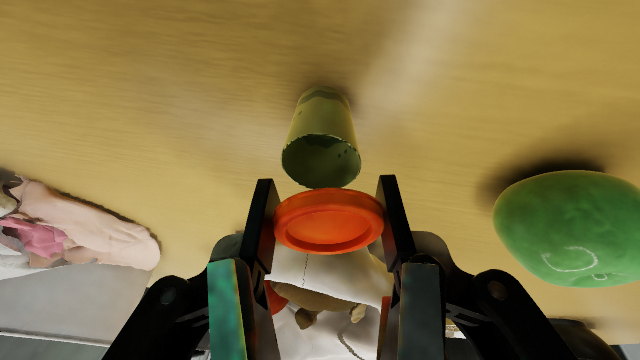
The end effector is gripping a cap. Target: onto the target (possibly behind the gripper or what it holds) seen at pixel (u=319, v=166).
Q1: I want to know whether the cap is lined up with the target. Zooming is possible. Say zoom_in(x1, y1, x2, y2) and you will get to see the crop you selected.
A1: zoom_in(250, 130, 450, 330)
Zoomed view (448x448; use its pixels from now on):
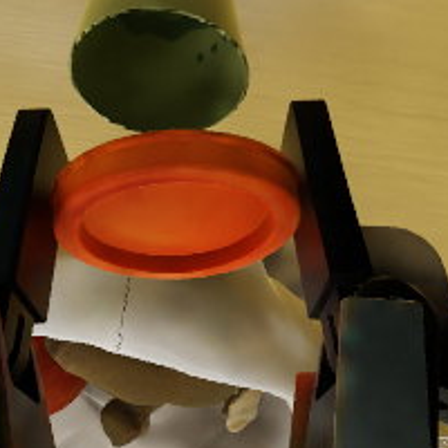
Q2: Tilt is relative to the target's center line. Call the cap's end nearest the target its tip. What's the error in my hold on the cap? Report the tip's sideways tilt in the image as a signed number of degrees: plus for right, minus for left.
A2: -7.9°
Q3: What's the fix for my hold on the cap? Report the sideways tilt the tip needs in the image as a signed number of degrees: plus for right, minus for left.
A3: 7.9°
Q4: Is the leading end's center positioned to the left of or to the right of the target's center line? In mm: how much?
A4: right, 7.9 mm
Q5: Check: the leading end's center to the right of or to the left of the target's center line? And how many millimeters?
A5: right, 7.9 mm
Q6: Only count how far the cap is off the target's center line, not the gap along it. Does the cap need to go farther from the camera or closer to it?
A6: Closer to the camera, by 2.3 mm.
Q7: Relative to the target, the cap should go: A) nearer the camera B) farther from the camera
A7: A
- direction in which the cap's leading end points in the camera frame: [-0.02, -0.77, 0.64]
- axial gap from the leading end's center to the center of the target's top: 30.8 mm
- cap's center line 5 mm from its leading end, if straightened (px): [172, 222]
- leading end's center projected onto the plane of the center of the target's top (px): [187, 91]
